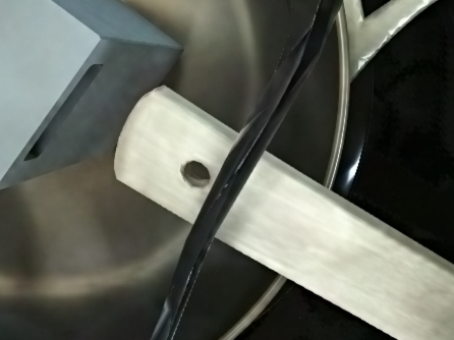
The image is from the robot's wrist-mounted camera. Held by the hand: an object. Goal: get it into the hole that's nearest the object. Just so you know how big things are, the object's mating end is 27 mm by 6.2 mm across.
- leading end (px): (127, 124)
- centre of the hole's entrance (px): (63, 112)
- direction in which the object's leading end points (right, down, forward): [-0.86, -0.51, -0.01]
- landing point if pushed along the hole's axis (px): (81, 91)

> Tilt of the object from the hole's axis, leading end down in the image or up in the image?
down

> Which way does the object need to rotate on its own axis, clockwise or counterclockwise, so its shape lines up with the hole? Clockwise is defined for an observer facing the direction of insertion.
clockwise

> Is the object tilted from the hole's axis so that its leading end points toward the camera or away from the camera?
away

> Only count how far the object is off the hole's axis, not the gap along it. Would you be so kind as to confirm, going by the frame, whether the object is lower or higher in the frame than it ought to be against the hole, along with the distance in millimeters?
Higher, 6 mm

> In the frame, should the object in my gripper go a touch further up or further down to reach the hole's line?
down
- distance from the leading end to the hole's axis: 6 mm
